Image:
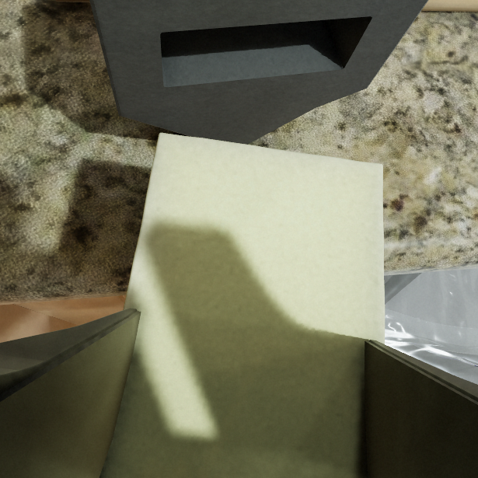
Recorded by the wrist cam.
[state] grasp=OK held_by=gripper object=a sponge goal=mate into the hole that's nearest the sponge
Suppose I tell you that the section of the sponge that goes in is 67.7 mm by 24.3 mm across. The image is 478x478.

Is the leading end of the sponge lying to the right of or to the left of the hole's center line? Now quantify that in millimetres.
Left, 8.7 mm

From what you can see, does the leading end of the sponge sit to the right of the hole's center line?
No

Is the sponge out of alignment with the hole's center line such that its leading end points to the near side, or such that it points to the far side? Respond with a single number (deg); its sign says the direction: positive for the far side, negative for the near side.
4
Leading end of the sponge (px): [266, 163]
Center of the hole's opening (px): [264, 53]
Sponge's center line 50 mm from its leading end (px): [249, 325]
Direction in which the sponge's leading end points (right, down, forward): [0.12, -0.93, 0.36]
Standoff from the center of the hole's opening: 41.4 mm
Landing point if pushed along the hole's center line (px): [239, 58]
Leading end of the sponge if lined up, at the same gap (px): [293, 157]
